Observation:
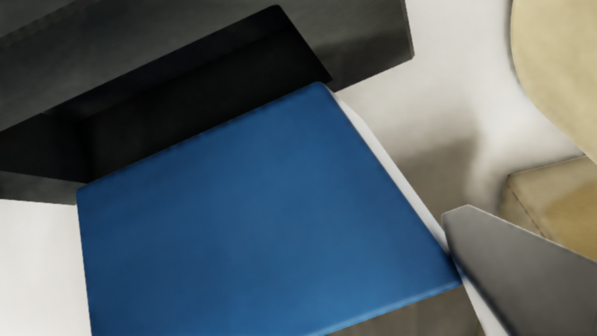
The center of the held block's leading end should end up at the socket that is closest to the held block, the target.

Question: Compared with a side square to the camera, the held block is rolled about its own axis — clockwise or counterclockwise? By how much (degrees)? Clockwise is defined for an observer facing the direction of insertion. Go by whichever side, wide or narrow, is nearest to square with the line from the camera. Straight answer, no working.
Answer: counterclockwise, 16 degrees

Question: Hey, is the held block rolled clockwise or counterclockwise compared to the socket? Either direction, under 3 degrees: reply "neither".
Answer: neither

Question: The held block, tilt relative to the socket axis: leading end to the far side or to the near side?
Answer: near side

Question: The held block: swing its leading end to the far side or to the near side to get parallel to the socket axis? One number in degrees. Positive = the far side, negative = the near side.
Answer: 2

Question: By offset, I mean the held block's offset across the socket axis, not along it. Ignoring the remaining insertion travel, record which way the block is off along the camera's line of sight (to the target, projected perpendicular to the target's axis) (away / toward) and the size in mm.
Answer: Away, 12.7 mm

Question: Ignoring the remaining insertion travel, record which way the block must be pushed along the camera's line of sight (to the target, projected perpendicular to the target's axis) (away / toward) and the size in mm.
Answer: Toward, 12.7 mm

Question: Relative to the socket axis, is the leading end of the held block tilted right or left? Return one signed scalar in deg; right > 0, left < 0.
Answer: 0

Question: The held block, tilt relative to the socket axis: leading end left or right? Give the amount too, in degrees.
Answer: 0 degrees

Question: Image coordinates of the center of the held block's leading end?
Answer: [234, 147]

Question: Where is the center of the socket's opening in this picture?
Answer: [165, 114]

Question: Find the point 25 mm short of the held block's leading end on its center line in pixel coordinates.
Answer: [293, 306]

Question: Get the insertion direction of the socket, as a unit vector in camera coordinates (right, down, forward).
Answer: [-0.35, -0.92, 0.17]

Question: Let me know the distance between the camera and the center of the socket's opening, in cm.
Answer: 9.0 cm

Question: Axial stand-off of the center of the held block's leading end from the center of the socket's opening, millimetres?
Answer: 4.3 mm

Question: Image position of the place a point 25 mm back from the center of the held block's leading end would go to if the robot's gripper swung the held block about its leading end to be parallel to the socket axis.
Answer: [292, 306]
